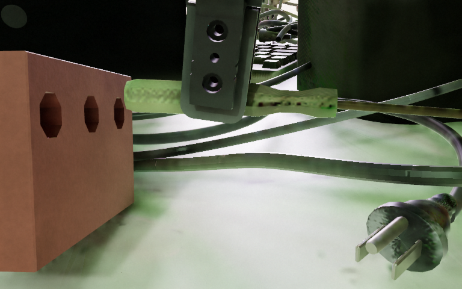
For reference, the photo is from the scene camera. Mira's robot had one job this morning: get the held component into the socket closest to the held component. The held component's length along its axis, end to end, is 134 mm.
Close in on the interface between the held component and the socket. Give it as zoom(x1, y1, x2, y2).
zoom(60, 30, 200, 170)
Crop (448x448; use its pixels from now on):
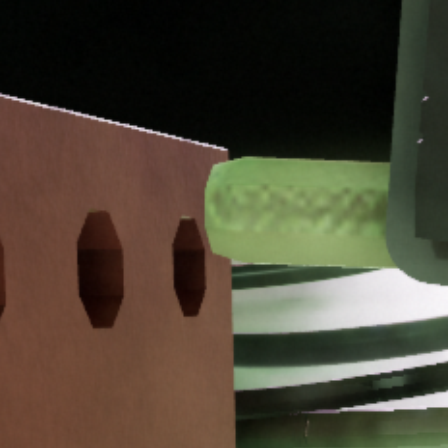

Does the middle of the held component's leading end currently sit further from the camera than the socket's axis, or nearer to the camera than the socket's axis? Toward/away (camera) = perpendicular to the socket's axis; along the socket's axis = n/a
Further

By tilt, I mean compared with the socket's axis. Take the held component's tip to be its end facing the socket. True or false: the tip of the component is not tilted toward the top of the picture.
False

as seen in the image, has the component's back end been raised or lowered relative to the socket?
it's been lowered.

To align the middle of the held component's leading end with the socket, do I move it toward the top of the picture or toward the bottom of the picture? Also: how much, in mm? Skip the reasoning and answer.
Down, 6.5 mm
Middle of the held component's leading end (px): (218, 210)
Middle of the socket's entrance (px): (101, 269)
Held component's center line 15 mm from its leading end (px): (345, 214)
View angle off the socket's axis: 67 degrees
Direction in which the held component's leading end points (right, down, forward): [-1.00, -0.04, 0.09]
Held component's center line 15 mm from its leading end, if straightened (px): (346, 209)
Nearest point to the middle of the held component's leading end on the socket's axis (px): (198, 268)
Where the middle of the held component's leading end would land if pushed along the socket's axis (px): (125, 211)
